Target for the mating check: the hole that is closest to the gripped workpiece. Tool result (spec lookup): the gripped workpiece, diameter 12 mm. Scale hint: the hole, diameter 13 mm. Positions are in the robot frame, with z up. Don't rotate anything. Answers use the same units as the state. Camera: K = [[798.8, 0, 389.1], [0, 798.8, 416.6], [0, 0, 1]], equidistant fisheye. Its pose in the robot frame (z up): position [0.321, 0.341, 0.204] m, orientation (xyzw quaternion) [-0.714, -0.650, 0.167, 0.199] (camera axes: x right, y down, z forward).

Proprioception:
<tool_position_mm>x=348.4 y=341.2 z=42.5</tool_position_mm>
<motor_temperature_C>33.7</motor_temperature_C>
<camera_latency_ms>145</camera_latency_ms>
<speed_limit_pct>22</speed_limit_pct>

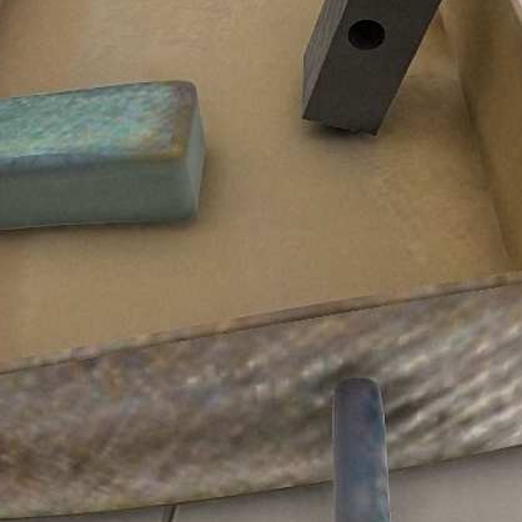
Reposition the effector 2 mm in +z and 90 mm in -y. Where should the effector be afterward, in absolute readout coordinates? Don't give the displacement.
x=348.4 y=251.2 z=44.5
